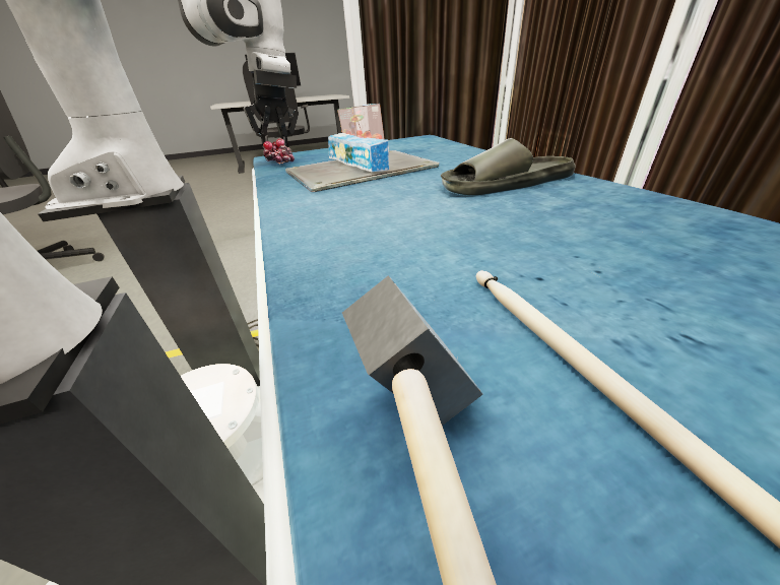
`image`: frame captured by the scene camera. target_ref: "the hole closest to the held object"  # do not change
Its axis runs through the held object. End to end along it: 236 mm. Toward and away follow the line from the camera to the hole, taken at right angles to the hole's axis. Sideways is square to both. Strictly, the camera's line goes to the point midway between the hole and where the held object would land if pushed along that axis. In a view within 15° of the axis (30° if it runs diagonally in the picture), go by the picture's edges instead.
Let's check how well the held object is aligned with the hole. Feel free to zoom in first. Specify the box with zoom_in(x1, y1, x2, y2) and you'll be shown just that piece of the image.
zoom_in(330, 330, 550, 550)
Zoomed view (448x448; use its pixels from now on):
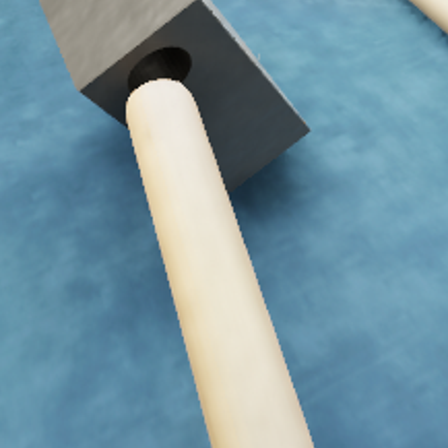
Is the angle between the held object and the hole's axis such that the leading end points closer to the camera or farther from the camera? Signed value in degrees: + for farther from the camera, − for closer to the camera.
-10
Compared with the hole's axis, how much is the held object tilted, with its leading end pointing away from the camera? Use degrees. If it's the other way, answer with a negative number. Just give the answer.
-10
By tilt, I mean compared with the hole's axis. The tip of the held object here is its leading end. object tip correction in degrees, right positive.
-12
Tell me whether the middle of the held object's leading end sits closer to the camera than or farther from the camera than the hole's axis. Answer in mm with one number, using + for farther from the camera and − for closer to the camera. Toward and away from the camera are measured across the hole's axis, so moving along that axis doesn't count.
-4
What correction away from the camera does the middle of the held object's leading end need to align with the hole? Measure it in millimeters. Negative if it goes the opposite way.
4
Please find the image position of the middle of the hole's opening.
[159, 73]
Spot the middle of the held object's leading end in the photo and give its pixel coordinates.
[154, 89]
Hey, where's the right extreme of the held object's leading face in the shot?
[181, 80]
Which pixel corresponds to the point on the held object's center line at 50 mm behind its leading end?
[231, 364]
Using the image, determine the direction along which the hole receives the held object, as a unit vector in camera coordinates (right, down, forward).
[-0.36, -0.51, 0.78]
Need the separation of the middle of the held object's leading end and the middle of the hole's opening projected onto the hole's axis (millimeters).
6 mm
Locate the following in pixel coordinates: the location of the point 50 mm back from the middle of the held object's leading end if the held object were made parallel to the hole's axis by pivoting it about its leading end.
[284, 324]
